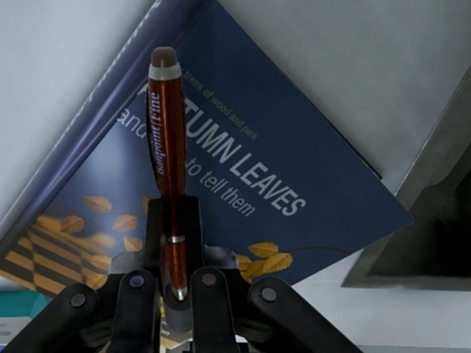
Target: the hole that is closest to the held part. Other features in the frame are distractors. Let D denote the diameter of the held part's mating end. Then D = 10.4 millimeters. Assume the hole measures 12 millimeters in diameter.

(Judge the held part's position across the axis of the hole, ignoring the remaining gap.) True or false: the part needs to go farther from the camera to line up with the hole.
True
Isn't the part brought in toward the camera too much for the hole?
Yes
